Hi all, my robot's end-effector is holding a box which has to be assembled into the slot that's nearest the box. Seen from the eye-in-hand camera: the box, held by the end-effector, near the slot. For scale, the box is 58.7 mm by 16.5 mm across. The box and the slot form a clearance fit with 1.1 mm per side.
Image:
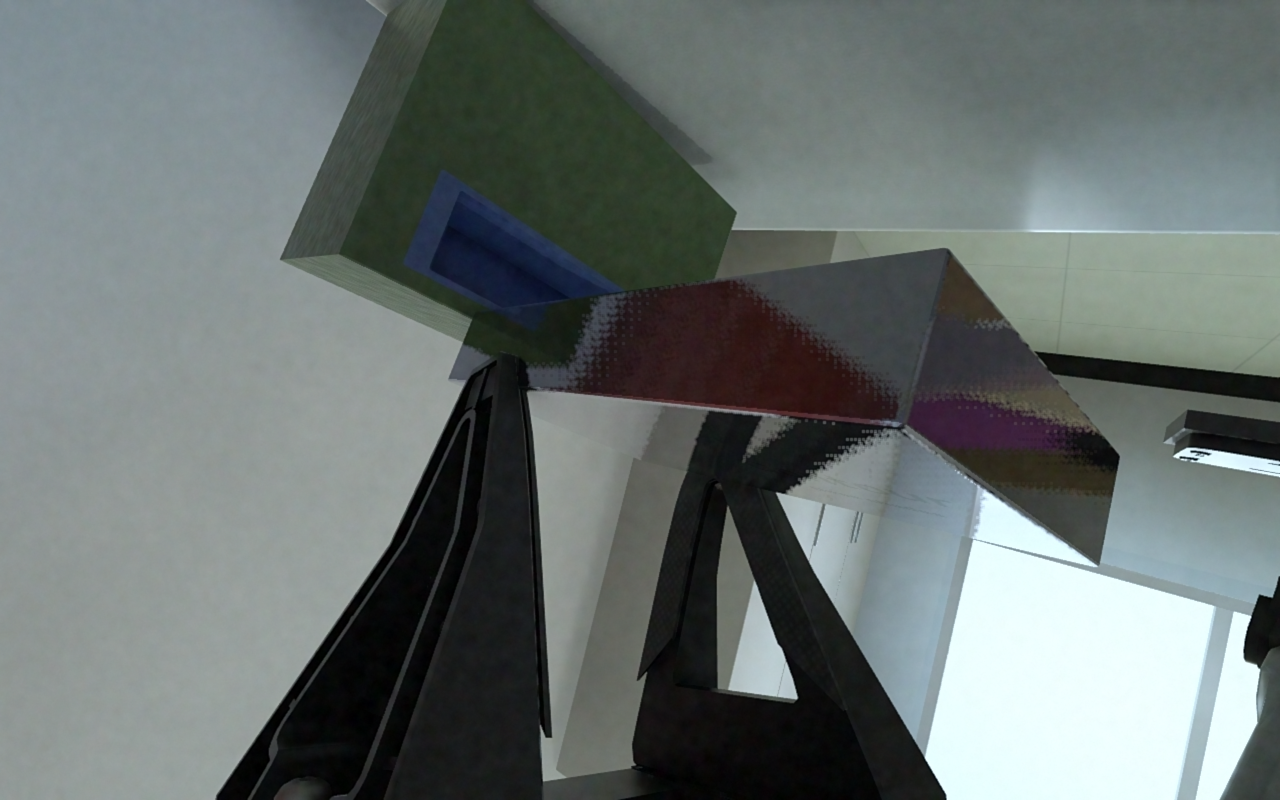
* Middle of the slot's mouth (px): (551, 291)
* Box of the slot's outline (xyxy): [428, 189, 642, 370]
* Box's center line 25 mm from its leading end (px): (629, 401)
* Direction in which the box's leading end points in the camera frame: [-0.61, -0.06, 0.79]
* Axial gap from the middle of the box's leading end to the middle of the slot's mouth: 8.6 mm
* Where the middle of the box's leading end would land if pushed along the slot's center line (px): (548, 389)
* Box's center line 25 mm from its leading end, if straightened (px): (639, 410)
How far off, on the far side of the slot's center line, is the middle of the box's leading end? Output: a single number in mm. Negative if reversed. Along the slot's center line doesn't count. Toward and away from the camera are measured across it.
2.2
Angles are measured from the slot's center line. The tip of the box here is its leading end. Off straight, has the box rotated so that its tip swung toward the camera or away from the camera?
Away from the camera
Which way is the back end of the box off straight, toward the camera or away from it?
Toward the camera, by 6.5°.
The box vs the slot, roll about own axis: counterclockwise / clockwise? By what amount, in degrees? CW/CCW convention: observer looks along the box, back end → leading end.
1.6° clockwise
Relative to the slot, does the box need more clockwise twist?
No.
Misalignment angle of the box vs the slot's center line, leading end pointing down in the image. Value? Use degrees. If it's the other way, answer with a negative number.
4.3
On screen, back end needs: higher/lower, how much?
Lower, 4.3°
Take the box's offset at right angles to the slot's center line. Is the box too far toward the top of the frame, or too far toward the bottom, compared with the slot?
Too far toward the bottom
